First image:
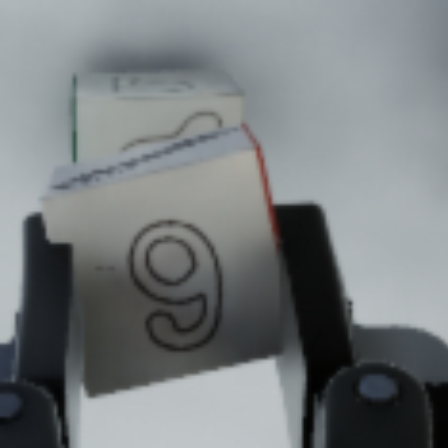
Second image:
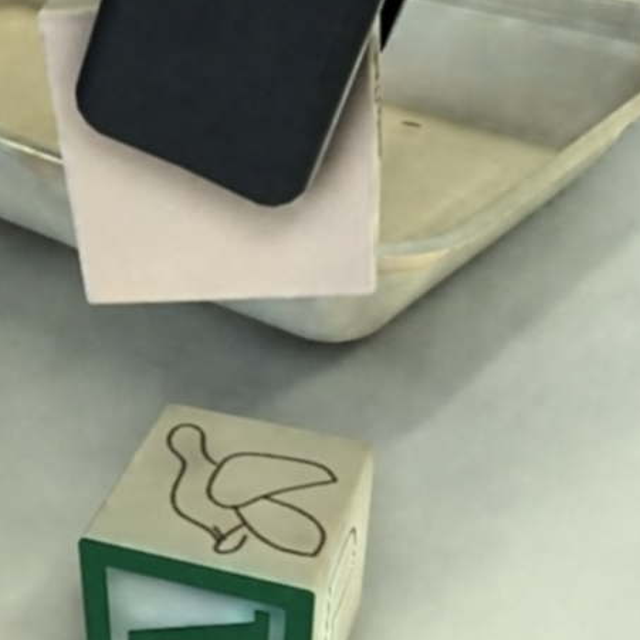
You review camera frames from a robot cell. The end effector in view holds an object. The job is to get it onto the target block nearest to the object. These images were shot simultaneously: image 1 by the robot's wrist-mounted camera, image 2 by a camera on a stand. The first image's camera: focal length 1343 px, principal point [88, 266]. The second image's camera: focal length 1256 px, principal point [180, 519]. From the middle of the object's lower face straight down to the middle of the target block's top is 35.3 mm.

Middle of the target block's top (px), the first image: [158, 178]
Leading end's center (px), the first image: [167, 235]
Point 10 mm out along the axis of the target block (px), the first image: [160, 191]
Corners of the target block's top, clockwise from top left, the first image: [69, 97], [246, 93], [244, 255], [74, 259]
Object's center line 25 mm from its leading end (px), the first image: [172, 267]
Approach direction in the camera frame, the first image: [0.02, -0.29, 0.96]
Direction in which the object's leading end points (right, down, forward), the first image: [0.03, -0.20, 0.98]
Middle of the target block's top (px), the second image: [233, 488]
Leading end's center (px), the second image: [243, 232]
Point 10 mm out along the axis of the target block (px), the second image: [234, 423]
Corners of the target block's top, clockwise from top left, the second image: [166, 399], [379, 440], [315, 596], [74, 540]
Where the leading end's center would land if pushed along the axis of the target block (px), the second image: [239, 488]
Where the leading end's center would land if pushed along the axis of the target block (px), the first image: [159, 182]
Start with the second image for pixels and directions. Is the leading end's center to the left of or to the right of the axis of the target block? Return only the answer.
Right
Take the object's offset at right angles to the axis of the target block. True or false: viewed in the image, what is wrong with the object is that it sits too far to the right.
True
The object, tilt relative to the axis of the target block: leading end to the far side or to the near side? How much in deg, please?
Near side, 1°
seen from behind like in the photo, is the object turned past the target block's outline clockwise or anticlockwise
anticlockwise
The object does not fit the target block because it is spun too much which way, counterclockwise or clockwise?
counterclockwise
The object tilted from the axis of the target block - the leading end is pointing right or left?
Right
